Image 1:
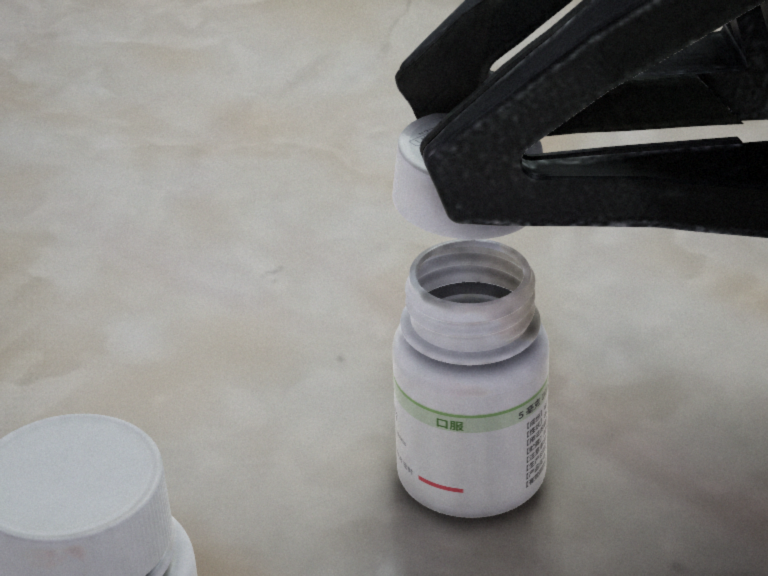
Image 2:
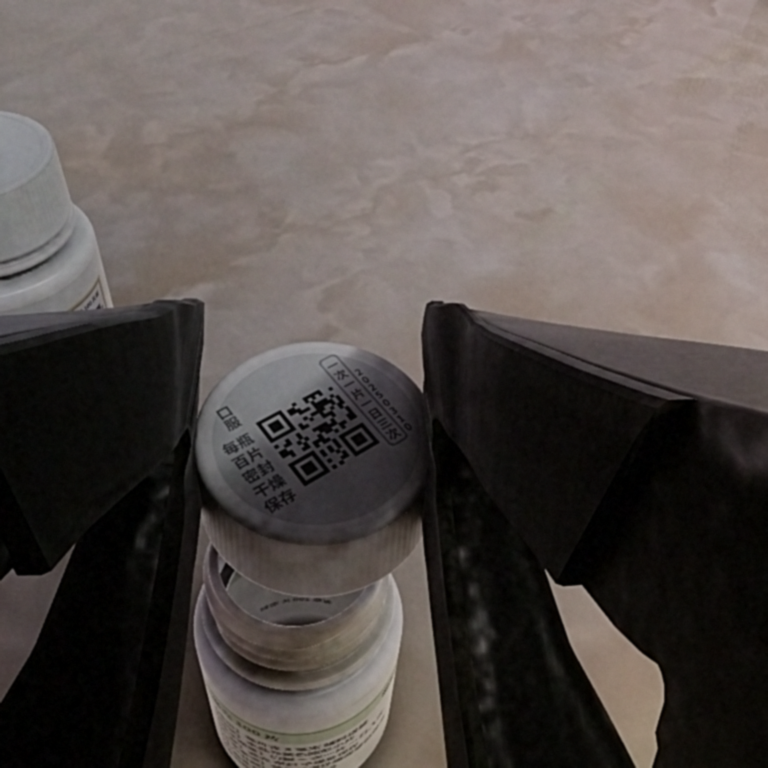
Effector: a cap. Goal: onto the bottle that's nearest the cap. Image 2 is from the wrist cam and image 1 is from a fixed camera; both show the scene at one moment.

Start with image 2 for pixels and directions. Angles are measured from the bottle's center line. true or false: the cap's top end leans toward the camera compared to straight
true

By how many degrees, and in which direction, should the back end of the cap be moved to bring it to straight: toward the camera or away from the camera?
4°, away from the camera

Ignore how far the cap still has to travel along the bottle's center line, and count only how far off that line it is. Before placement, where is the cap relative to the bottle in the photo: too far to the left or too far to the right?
It's too far to the right.
